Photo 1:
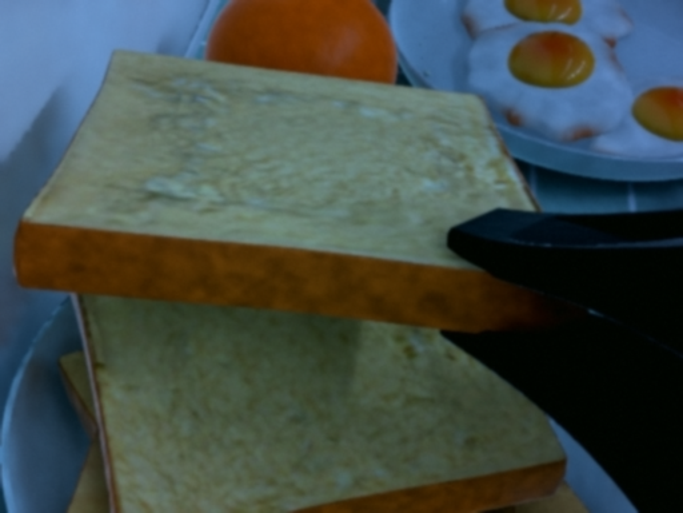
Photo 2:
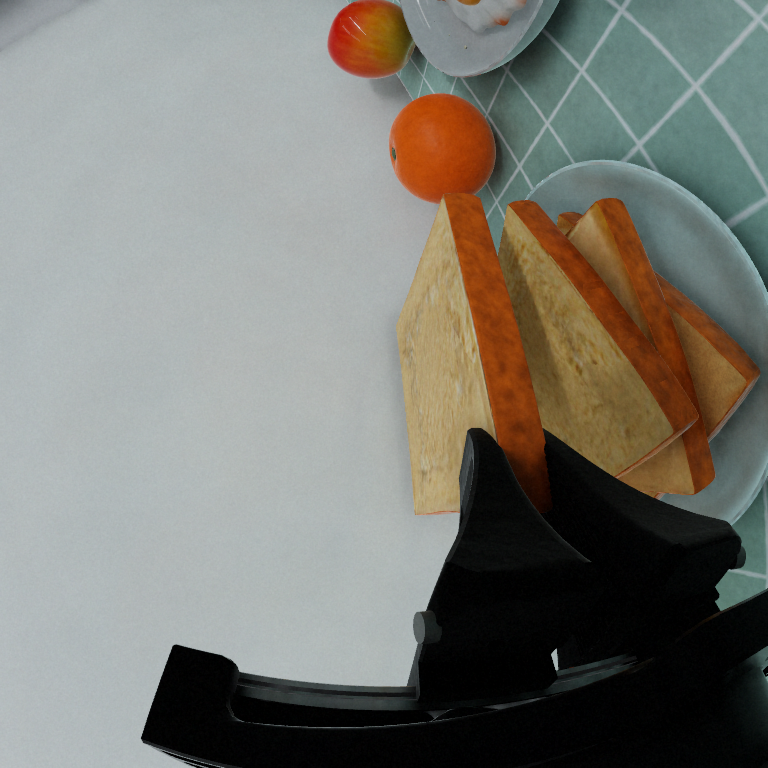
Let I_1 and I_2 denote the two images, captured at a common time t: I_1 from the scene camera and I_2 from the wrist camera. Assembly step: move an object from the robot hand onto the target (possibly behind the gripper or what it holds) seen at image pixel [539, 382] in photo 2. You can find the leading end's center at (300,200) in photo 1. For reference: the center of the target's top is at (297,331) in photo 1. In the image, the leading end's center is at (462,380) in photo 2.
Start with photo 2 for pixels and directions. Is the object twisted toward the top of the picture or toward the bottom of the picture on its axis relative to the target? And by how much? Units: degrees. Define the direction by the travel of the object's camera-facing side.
15 degrees down

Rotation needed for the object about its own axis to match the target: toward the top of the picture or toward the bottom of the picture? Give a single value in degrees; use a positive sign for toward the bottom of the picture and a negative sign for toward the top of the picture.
-15

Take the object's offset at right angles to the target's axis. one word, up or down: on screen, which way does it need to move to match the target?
down

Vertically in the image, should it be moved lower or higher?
Lower

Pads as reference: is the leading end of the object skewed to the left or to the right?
Right

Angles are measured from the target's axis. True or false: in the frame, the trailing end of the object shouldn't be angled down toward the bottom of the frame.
False

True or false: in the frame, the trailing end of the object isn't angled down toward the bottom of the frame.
True

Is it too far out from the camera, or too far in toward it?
Too far out from the camera, 3.6 mm.

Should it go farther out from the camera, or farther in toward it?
Farther in toward the camera, 3.6 mm.
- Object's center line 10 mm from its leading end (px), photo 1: (305,164)
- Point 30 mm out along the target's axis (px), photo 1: (304,246)
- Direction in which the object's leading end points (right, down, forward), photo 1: [-0.15, 0.87, 0.47]
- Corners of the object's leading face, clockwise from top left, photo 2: (483,188), (558,508), (441,512), (418,325)
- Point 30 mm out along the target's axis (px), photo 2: (483,401)
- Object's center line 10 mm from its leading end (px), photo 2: (441,381)
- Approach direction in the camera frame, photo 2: [0.95, -0.28, 0.16]
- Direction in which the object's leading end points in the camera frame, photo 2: [0.99, -0.04, 0.16]
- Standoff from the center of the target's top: 34.9 mm
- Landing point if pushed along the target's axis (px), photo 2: (528,359)
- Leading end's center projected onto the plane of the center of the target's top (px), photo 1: (292,299)

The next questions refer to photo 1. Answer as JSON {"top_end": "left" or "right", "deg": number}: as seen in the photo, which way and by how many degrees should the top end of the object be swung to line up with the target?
{"top_end": "left", "deg": 4}
